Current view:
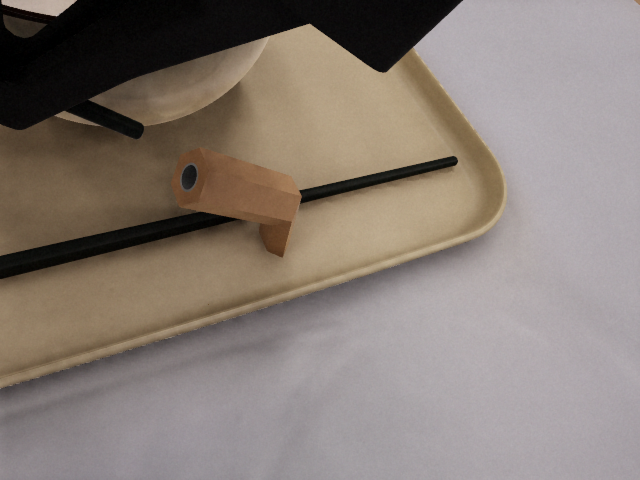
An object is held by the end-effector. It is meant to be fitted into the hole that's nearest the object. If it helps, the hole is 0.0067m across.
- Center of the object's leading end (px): (141, 132)
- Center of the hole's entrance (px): (189, 177)
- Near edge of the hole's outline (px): (196, 179)
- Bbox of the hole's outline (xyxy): [181, 165, 196, 189]
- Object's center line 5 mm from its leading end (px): (121, 124)
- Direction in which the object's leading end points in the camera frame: [0.72, 0.26, 0.65]
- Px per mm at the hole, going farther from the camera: 2.2
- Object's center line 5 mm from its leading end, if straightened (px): (122, 126)
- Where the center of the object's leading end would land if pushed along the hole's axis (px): (190, 147)
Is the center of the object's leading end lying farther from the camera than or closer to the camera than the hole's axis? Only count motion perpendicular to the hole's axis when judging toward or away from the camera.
Farther
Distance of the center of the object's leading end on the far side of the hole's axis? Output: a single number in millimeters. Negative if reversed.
2.9
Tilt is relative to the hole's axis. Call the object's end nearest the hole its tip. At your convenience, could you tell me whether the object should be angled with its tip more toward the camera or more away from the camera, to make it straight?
Away
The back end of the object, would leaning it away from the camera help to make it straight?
No
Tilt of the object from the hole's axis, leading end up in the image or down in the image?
Down
